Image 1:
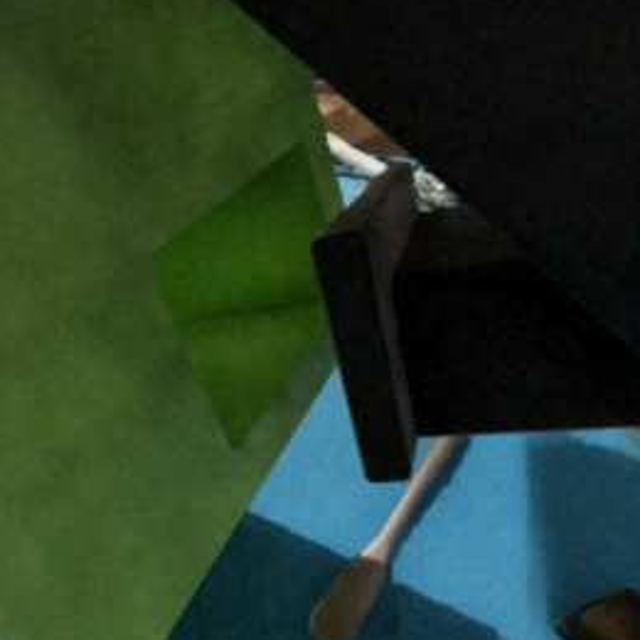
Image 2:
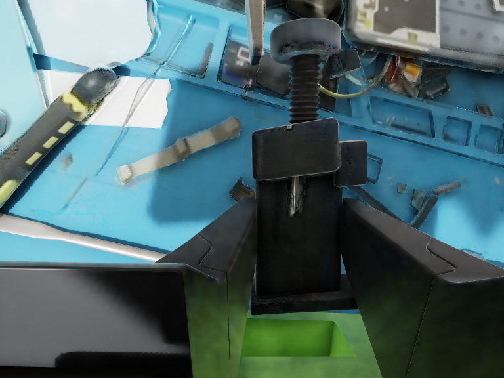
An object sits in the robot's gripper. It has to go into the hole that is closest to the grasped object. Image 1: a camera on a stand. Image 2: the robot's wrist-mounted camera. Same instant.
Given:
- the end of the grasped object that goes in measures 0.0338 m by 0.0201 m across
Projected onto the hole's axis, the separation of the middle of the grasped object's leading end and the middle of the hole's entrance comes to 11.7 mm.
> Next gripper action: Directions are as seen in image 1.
Tilt the object's tail end 8 degrees towards the camera, pivoting on its leading end. Turn it 7 degrees counterclockwise, as seen from its tail end. Shift the object 3 mm up in the image and 2 mm away from the camera. Then slide it straight in.
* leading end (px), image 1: (373, 297)
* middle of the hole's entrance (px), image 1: (273, 278)
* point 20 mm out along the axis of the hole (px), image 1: (465, 243)
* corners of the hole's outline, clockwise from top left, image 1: (137, 247), (303, 140), (347, 296), (234, 454)
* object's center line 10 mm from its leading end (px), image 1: (486, 277)
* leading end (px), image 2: (303, 298)
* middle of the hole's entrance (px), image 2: (292, 336)
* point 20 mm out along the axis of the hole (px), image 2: (300, 276)
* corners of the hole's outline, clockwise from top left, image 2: (236, 317), (334, 320), (358, 358), (240, 356)
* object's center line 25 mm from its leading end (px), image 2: (301, 221)
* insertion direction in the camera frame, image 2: [-0.10, 0.98, 0.15]
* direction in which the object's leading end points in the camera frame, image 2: [0.05, 0.99, 0.14]
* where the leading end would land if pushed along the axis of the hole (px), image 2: (299, 332)
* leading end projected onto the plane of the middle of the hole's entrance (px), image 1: (269, 312)
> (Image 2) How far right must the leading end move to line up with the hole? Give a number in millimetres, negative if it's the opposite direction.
-2
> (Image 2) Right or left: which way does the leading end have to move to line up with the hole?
left
